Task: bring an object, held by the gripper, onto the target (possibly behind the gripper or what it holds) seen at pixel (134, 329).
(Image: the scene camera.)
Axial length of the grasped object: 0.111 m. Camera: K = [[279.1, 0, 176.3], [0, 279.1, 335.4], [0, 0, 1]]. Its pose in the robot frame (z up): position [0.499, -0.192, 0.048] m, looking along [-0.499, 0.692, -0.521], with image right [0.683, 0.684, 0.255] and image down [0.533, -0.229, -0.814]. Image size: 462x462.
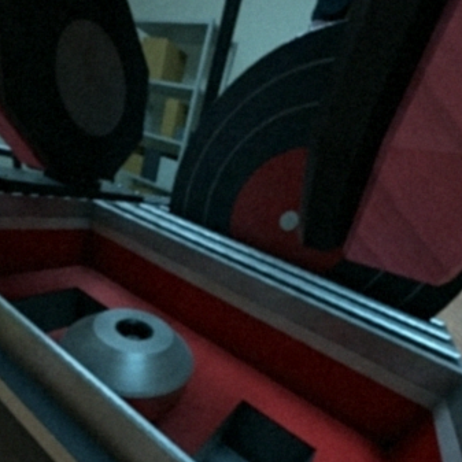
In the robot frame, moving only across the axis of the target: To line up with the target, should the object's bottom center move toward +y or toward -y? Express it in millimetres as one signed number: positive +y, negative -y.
-9

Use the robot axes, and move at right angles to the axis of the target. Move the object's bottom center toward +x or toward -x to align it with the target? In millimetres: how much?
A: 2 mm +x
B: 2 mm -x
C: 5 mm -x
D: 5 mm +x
D

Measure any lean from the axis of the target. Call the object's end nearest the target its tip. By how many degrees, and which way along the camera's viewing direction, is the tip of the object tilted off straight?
2° toward the camera

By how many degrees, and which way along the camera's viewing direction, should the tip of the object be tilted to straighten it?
2° away from the camera

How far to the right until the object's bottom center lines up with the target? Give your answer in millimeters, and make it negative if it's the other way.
-3

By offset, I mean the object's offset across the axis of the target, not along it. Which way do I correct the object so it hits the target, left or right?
left

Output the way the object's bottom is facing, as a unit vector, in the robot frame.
[0.08, 0.02, -1.00]

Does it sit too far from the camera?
Yes.

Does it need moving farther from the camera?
No.

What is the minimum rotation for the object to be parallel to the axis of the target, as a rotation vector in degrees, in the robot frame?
[-1, 4, 0]

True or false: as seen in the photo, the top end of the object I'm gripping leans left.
True

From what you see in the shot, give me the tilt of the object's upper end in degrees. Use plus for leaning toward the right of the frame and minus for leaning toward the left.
-4°

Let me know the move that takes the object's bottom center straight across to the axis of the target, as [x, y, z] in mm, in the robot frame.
[4.6, -9.3, 0.0]
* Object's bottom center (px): (175, 203)
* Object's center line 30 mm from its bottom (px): (204, 35)
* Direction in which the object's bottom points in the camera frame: [-0.19, 0.85, 0.50]
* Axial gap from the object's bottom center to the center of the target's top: 32 mm
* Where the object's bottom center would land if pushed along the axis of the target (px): (149, 314)
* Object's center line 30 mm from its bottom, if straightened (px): (215, 36)
